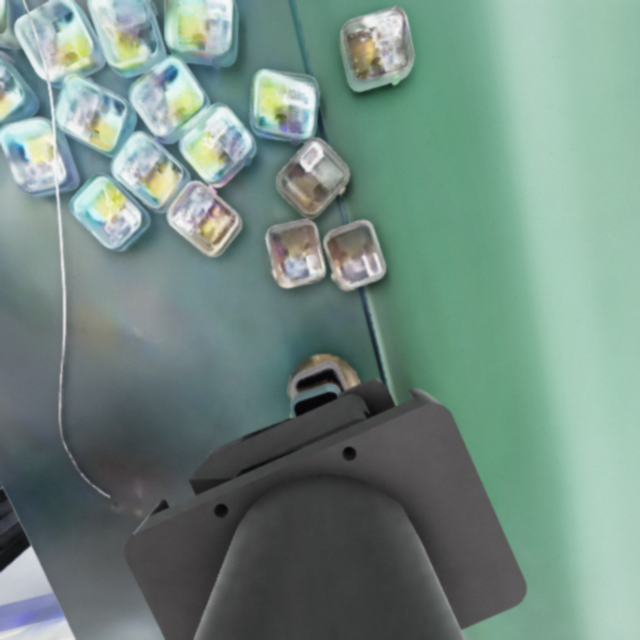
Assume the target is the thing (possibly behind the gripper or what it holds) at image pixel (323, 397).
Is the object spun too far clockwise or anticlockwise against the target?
clockwise
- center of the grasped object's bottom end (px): x=321, y=413
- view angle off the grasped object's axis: 31°
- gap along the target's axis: 1.7 mm
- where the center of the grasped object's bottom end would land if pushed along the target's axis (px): x=321, y=412
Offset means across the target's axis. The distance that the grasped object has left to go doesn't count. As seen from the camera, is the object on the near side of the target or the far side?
far
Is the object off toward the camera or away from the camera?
away from the camera
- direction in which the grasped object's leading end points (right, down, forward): [-0.03, -0.15, 0.99]
